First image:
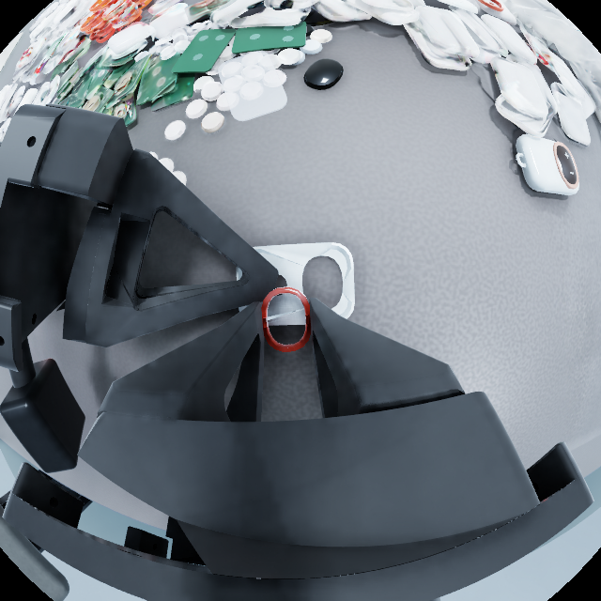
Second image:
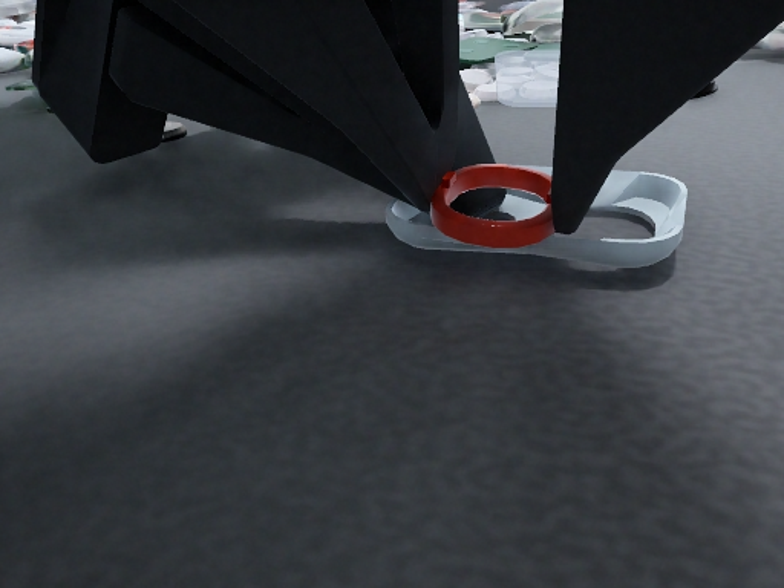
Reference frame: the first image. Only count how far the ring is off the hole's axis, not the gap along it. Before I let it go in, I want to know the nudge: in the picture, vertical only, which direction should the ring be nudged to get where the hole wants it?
Up
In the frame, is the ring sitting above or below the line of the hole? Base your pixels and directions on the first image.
Below
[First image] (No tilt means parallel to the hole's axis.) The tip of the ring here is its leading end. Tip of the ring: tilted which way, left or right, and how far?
5° to the left
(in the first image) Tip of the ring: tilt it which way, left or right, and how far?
5° to the right
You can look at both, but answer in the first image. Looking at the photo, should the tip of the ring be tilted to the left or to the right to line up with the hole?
To the right.
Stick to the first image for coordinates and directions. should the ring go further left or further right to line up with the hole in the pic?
further right
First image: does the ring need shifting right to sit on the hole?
yes
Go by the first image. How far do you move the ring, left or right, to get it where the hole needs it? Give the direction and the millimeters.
3.2 mm right
